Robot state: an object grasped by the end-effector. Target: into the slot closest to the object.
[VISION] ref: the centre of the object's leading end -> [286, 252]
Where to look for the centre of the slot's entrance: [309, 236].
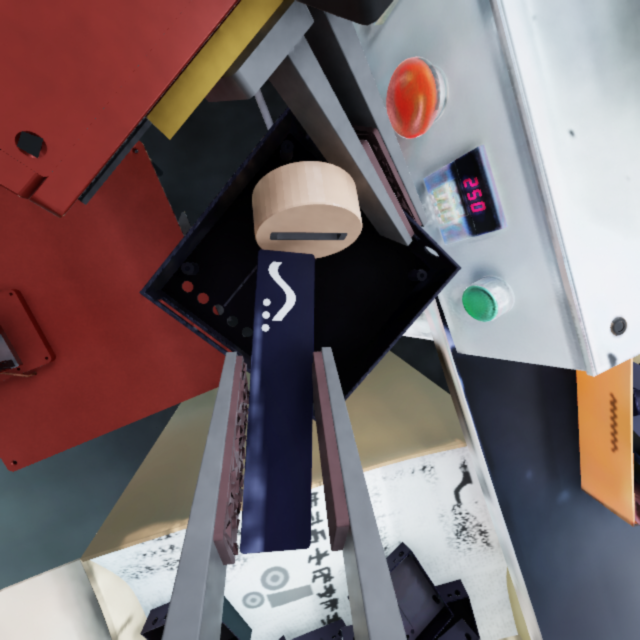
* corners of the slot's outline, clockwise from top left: [277, 232], [341, 233], [338, 239], [276, 239]
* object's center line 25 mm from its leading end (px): [284, 311]
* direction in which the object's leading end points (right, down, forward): [0.01, -0.97, 0.23]
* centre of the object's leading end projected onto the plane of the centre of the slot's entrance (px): [285, 241]
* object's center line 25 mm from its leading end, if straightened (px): [293, 310]
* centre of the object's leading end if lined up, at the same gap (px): [310, 247]
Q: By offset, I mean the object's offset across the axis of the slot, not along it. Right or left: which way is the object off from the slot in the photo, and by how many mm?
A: Left, 10 mm
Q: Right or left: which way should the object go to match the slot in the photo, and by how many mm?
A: Right, 10 mm
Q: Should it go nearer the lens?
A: Yes
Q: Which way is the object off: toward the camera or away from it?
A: Away from the camera, 2 mm.
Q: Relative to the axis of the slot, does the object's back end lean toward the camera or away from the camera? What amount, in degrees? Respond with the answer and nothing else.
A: away, 0.8°
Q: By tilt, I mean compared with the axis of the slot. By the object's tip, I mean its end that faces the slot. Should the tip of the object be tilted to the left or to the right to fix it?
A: The tip should be tilted to the left.
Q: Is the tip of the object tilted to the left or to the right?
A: The tip is tilted to the right.
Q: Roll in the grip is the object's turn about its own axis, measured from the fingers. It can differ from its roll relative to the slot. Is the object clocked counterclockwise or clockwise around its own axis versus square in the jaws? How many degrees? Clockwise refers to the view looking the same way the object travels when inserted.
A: clockwise, 5.4°
